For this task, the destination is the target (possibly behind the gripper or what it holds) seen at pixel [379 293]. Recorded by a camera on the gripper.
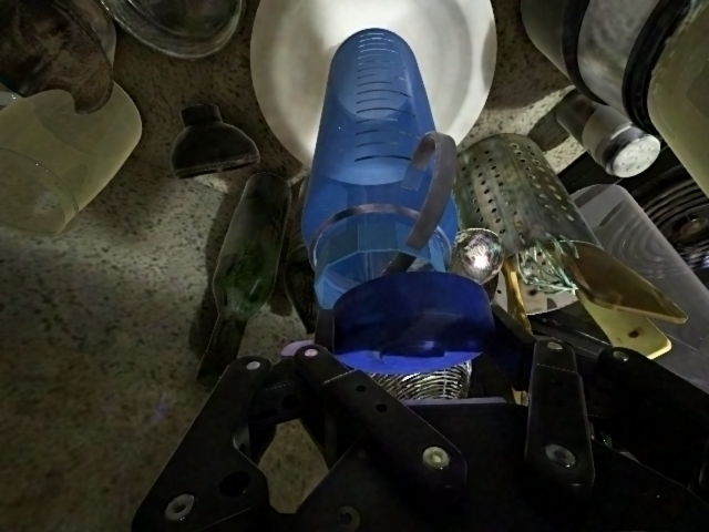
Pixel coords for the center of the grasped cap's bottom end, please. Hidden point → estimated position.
(408, 310)
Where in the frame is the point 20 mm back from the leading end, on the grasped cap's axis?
(413, 350)
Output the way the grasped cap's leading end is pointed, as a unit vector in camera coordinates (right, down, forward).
[-0.03, -0.82, 0.57]
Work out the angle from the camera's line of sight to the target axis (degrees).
55°
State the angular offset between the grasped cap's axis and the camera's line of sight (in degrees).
63°
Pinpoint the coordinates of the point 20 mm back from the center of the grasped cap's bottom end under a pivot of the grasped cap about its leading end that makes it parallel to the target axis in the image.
(412, 349)
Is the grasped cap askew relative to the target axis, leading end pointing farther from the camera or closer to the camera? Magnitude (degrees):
closer, 5°
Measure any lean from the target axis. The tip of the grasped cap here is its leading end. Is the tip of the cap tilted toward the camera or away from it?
toward
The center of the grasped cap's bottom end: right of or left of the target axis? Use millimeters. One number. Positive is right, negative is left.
13
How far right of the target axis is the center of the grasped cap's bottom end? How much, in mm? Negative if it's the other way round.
13
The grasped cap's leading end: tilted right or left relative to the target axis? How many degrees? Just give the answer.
left, 1°
